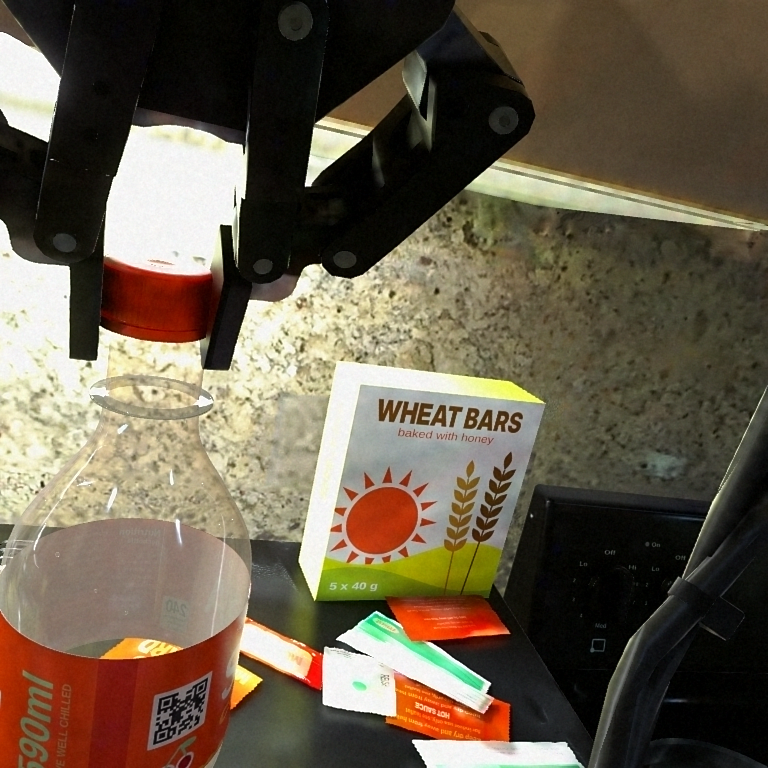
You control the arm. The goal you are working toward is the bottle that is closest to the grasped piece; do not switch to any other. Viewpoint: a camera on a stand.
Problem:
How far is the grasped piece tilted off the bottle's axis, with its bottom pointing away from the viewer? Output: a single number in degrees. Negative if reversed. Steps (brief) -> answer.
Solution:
Bottom at (153, 324)
10 mm back along its center line: (157, 289)
If it were straight, that would be at (157, 288)
The difference has a component of 0.4 px toward the viewer
At about 0.69 px/mm, that's 0.4 / 0.69 = 0.6 mm
Its top leans asin(0.6 / 10) = 3° that way, so its bottom points away from the viewer
So: 3

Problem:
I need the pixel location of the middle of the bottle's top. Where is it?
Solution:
(153, 392)

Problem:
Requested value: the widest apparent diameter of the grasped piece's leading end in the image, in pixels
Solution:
115

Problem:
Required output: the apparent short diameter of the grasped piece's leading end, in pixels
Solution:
31

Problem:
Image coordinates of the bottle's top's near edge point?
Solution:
(151, 413)

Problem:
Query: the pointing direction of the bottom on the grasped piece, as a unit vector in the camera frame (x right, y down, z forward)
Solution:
[-0.22, 0.92, 0.31]

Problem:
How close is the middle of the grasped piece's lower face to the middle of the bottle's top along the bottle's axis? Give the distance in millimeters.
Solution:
19.3 mm

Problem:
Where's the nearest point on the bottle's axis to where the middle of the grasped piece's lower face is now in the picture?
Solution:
(161, 325)

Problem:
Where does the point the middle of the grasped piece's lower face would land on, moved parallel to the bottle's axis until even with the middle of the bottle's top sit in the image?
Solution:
(146, 391)
